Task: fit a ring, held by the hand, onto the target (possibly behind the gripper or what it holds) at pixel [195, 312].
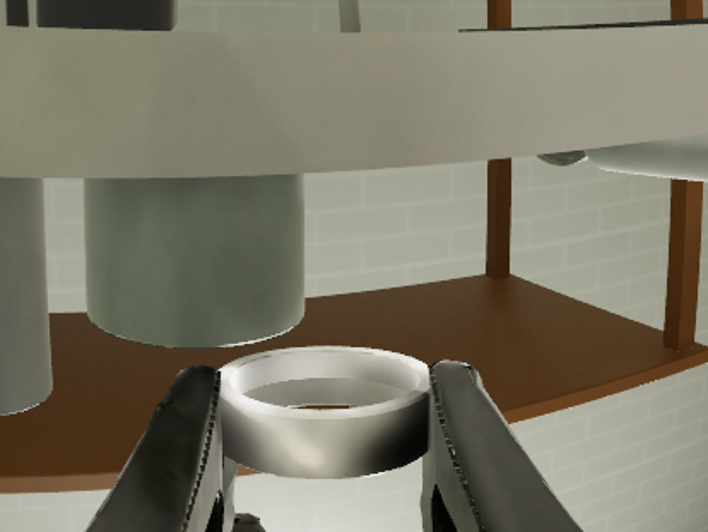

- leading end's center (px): [324, 376]
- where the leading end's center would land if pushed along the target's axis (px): [325, 324]
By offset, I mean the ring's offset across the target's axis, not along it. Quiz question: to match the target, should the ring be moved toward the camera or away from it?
Away from it
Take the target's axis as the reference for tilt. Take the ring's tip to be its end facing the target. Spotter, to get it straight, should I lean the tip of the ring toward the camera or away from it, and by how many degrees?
Toward the camera, 3.5°
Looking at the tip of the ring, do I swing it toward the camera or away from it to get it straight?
Toward
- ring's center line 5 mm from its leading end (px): [325, 414]
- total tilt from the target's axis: 3.5°
